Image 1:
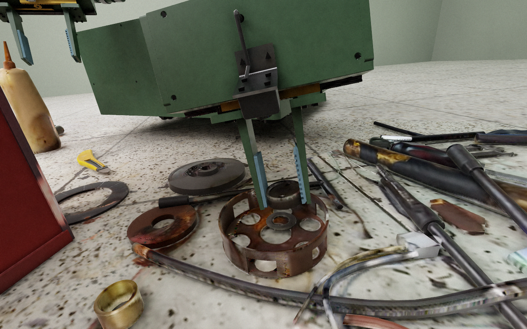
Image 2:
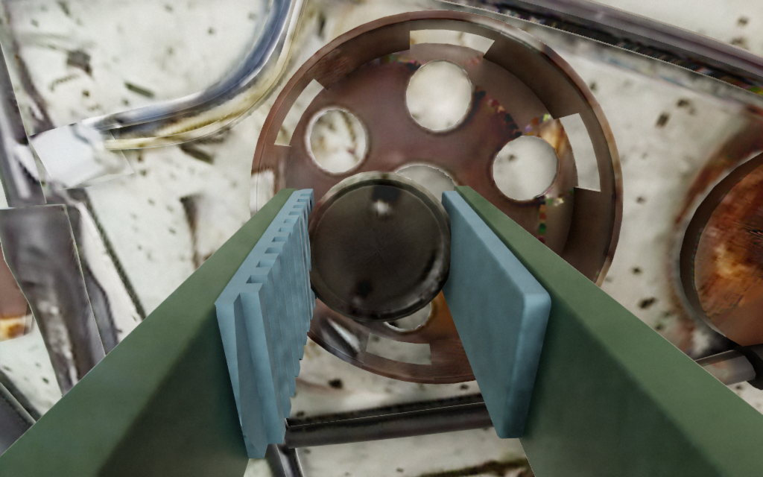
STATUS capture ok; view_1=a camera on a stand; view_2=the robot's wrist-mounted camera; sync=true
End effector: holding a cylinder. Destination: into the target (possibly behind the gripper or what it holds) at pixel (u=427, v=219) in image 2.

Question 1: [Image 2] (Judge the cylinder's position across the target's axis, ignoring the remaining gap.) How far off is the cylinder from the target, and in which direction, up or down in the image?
2.9 mm down

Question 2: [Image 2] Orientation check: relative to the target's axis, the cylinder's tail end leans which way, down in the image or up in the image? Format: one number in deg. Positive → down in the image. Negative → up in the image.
1

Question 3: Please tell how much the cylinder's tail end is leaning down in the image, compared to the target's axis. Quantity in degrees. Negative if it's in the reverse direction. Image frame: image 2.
1

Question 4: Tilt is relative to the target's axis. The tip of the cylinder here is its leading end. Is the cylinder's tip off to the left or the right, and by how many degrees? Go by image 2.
The left, 8°

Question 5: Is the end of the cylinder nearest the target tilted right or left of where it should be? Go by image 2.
left
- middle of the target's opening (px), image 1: [272, 212]
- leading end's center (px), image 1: [285, 199]
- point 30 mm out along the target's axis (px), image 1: [270, 183]
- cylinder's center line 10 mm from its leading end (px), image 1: [283, 189]
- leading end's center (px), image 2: [376, 239]
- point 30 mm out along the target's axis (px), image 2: [431, 247]
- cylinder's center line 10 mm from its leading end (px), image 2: [377, 251]
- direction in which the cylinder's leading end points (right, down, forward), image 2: [-0.04, -0.25, 0.97]
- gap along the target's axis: 12.3 mm
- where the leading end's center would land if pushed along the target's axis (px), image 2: [381, 229]
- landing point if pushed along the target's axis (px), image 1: [286, 211]

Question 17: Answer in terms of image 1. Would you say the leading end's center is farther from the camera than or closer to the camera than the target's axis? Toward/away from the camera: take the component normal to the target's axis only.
farther

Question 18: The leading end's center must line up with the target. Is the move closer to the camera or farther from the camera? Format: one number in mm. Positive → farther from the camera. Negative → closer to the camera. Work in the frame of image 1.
-1.9
